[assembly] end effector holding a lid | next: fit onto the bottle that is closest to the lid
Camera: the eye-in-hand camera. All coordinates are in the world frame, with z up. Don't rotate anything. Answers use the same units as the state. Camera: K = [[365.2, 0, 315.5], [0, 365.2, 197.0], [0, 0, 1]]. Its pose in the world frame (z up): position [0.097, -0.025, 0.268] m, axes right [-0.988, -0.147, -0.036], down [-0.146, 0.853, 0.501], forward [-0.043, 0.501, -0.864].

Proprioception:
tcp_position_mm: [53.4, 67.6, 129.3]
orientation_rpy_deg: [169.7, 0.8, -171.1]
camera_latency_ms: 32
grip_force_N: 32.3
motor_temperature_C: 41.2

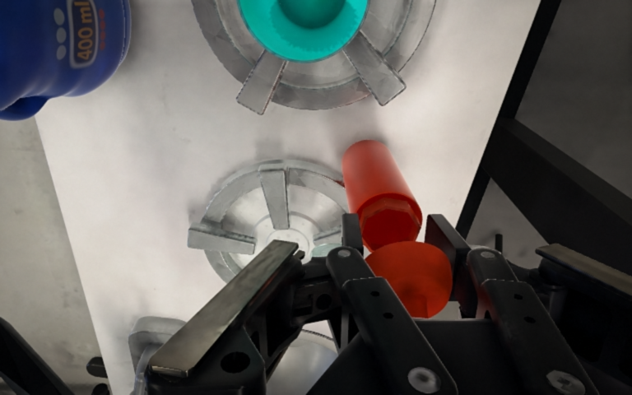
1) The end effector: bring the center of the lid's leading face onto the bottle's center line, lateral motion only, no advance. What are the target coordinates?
[52.6, 72.8, 129.3]
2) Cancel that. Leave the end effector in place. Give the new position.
[53.4, 67.6, 129.3]
